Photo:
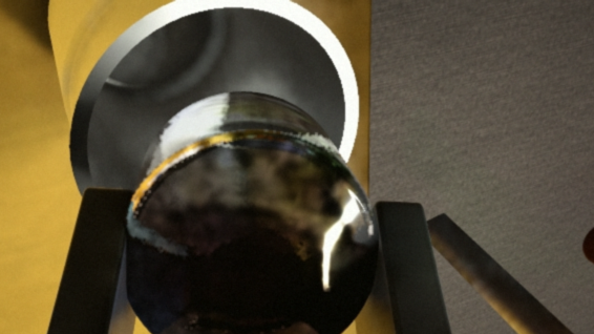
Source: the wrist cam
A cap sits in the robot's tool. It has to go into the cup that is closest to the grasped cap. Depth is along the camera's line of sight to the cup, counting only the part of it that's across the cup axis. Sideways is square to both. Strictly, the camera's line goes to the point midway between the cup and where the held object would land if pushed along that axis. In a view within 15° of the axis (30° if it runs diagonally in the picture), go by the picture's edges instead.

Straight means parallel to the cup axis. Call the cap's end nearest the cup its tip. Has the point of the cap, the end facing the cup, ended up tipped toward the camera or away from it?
Away from it
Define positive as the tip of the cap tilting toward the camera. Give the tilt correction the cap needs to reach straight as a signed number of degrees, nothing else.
18
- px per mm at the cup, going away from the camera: 4.4
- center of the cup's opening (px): [223, 138]
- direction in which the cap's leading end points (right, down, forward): [-0.09, -0.35, 0.93]
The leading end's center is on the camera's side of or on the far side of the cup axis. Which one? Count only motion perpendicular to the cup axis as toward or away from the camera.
far side
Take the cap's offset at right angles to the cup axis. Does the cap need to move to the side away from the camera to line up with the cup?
No
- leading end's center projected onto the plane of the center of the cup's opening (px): [223, 161]
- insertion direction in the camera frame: [-0.35, -0.50, 0.79]
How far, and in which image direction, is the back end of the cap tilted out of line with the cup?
8° to the left
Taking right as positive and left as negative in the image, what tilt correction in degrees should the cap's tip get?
-8°
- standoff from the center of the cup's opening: 11.8 mm
